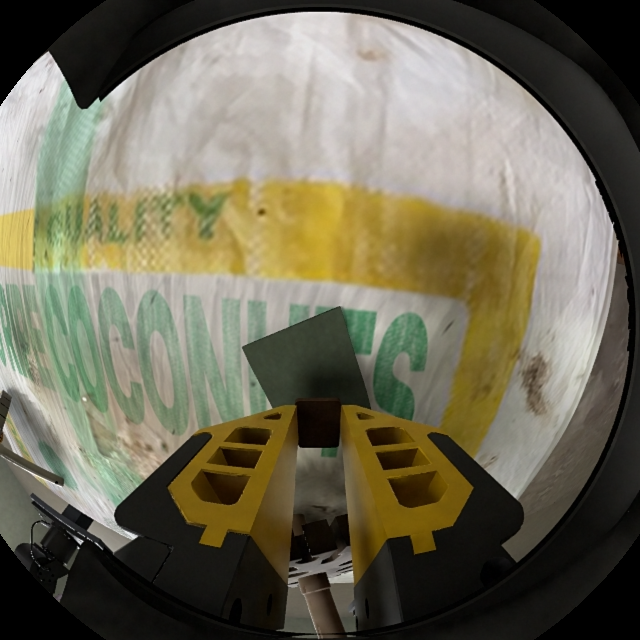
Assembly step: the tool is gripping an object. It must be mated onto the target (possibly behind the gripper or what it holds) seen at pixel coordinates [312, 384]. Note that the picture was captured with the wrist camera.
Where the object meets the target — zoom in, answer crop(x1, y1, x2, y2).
crop(210, 240, 440, 470)
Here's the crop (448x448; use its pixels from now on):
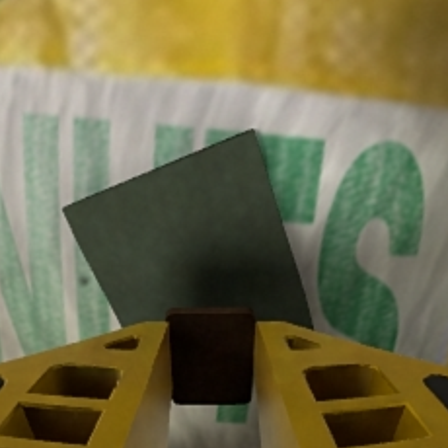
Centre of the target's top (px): [198, 281]
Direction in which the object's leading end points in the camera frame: [0.00, -0.33, 0.94]
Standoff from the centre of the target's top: 26 mm
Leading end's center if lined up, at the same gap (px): [195, 348]
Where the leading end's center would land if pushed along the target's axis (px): [211, 289]
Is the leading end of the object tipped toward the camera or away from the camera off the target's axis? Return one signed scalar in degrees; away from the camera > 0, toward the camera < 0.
-4
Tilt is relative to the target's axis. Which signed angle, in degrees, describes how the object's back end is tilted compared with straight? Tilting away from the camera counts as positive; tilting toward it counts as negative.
+4°
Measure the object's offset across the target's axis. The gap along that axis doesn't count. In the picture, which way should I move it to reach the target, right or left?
left
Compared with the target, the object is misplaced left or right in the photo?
Right
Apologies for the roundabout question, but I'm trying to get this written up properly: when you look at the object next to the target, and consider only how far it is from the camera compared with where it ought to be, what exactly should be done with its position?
Move it closer to the camera
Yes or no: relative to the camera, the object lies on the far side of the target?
Yes
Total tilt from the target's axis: 4°
